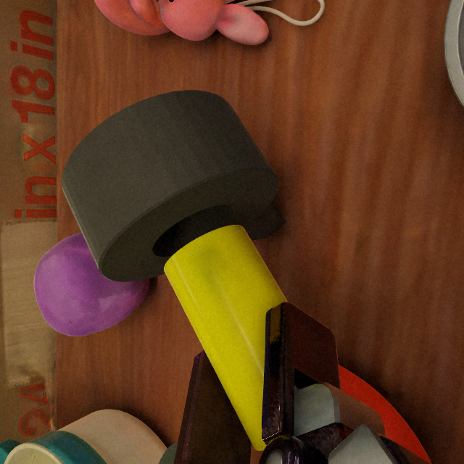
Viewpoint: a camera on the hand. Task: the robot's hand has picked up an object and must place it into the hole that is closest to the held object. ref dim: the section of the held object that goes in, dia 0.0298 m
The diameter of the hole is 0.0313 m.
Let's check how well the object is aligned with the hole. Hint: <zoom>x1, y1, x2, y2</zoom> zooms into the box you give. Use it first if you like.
<zoom>110, 160, 320, 370</zoom>
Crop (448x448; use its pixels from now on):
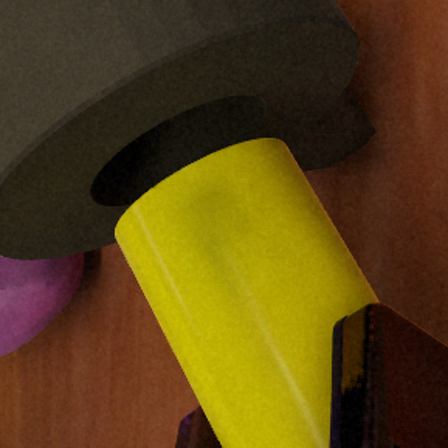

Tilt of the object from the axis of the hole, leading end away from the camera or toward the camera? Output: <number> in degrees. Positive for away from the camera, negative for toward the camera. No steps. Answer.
0

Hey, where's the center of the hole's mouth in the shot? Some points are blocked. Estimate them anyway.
x=181, y=153

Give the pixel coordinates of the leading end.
x=201, y=190

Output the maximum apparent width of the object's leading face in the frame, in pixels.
194

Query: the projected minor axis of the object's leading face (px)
54

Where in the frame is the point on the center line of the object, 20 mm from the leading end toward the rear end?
x=263, y=304

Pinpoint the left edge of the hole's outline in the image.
x=93, y=201

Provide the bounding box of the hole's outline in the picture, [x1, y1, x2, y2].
[90, 95, 266, 206]

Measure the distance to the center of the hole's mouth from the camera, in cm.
13.8 cm

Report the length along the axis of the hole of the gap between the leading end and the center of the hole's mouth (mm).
7.5

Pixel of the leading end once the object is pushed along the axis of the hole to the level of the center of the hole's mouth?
x=179, y=150

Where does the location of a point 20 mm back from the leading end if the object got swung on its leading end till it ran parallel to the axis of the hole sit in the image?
x=264, y=304

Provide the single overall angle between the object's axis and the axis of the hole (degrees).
0
